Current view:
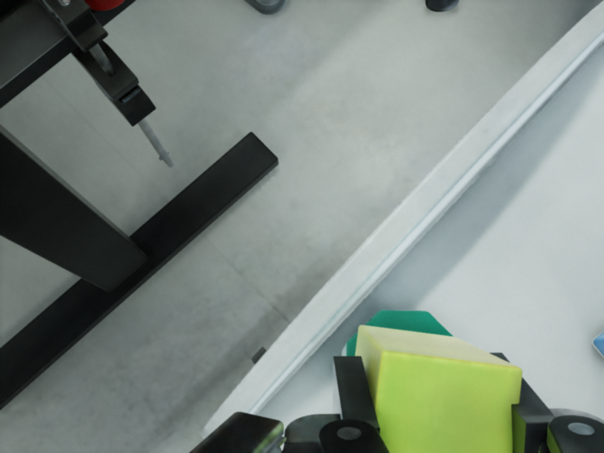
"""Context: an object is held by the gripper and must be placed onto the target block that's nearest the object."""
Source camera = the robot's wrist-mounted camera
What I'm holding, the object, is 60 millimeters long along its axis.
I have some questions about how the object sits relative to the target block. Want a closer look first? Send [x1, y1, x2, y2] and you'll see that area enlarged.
[280, 223, 510, 453]
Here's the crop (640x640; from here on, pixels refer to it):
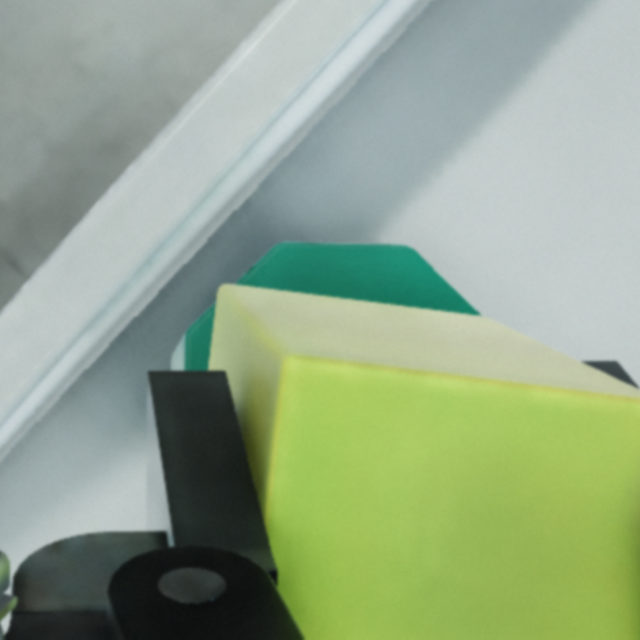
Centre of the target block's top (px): (346, 403)
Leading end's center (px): (339, 434)
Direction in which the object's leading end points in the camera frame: [0.00, 0.06, 1.00]
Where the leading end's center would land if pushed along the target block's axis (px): (320, 438)
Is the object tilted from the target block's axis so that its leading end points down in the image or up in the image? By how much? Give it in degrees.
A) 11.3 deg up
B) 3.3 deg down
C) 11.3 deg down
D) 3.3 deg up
A
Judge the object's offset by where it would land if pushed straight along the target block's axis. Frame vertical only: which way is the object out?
Toward the bottom
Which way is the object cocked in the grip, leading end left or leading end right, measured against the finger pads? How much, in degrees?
Right, 0.8 deg
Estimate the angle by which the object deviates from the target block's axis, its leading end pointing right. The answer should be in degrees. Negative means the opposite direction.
-0.9
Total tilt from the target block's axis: 11.3 deg
